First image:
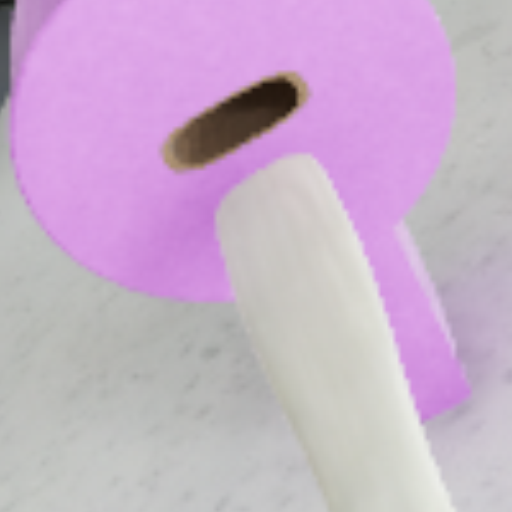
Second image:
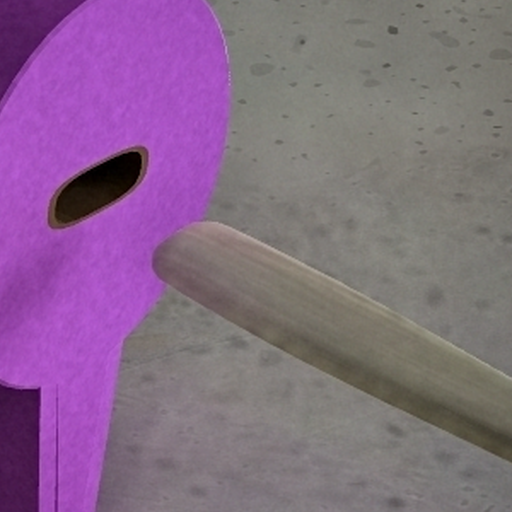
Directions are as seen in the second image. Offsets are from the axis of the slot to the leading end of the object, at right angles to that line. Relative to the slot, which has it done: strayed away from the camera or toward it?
away

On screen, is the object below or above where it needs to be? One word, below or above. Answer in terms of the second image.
below

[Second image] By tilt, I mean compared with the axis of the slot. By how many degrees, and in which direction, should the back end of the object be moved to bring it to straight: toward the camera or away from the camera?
4.4°, toward the camera

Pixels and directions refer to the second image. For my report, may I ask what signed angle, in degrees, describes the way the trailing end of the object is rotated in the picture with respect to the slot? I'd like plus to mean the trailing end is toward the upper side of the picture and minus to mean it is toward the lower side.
-3.5°

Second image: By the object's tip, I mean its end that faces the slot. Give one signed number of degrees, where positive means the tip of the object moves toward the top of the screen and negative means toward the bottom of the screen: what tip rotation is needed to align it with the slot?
-3.5

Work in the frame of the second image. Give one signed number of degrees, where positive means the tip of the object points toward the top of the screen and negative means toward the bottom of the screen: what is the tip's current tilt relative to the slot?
3.5
